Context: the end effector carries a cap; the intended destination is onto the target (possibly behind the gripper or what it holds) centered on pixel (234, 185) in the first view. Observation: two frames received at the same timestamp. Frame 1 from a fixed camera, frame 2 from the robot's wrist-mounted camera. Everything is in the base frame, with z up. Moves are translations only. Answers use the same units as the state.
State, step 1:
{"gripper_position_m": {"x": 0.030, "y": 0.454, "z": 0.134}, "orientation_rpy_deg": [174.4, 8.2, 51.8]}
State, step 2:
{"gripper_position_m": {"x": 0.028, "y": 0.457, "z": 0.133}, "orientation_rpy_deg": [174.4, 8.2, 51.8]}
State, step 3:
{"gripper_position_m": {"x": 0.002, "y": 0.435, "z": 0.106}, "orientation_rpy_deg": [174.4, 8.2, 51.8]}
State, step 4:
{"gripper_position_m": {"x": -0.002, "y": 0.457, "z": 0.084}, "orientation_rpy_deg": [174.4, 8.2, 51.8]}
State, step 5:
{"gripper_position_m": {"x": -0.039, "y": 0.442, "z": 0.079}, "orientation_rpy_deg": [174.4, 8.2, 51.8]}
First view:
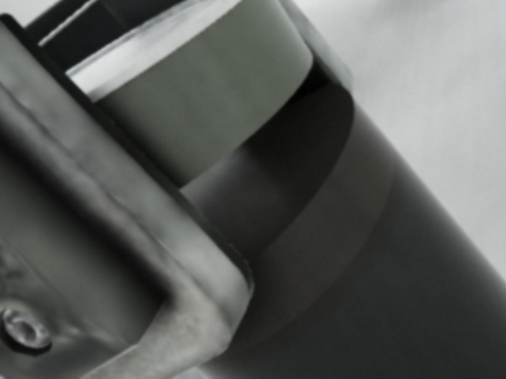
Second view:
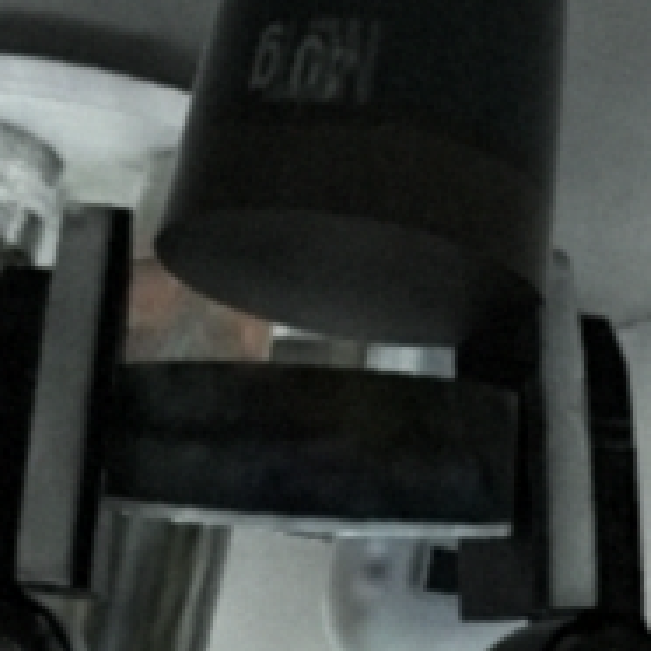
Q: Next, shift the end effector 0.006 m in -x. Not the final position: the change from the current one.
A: {"x": -0.006, "y": 0.000, "z": 0.000}

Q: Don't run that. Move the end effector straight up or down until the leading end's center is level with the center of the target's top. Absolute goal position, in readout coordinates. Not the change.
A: {"x": -0.039, "y": 0.442, "z": 0.068}
